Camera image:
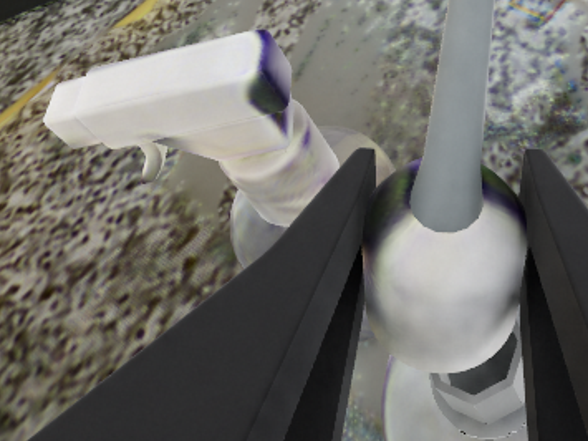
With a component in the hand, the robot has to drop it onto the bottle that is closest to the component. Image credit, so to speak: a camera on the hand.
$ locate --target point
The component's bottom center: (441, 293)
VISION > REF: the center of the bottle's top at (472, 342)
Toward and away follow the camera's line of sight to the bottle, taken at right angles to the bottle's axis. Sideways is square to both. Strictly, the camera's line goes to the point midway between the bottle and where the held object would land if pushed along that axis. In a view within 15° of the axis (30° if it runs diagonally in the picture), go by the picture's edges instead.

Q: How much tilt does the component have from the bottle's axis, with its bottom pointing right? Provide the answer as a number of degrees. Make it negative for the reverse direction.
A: -18
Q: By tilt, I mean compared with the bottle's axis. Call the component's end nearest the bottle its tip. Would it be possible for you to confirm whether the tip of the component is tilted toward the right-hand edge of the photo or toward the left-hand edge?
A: It is tilted toward the left-hand edge.
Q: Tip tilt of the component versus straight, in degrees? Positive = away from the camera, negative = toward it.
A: -2°
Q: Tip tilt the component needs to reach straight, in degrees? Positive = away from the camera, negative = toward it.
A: +2°
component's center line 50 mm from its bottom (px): (454, 59)
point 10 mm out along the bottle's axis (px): (462, 324)
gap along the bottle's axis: 26.0 mm
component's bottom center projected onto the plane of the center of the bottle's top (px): (471, 344)
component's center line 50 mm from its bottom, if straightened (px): (345, 128)
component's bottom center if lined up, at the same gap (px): (442, 290)
